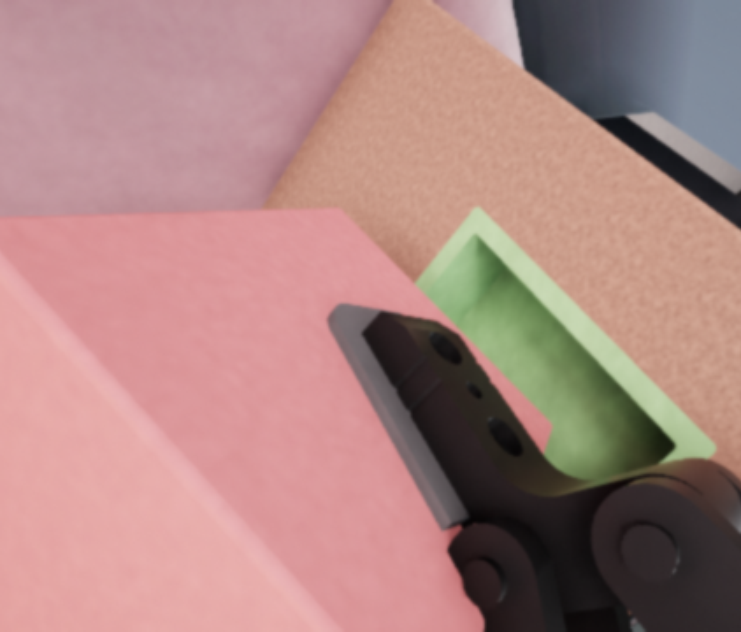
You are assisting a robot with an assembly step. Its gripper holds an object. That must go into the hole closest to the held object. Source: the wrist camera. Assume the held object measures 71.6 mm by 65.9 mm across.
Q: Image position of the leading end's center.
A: [348, 414]
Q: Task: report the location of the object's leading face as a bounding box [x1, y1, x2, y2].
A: [185, 205, 555, 593]
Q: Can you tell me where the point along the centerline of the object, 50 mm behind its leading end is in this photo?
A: [189, 536]
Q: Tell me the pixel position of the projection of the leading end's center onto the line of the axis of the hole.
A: [418, 437]
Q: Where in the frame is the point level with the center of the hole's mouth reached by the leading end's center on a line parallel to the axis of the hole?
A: [392, 413]
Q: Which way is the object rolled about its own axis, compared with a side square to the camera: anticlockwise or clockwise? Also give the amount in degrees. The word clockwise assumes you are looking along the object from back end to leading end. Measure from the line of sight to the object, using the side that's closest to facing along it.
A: anticlockwise, 7.6 degrees
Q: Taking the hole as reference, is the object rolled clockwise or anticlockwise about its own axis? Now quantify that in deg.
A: clockwise, 4.1 degrees
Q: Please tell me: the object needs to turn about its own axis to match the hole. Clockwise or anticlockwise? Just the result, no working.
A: anticlockwise
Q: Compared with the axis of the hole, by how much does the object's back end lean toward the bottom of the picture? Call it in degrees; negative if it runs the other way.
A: 20.8
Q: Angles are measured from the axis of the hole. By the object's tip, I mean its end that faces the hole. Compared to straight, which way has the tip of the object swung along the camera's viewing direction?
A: Away from the camera
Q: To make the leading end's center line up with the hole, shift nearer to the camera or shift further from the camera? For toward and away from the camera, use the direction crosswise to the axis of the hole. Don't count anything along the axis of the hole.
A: nearer
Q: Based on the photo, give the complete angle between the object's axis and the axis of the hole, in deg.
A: 25.1 degrees
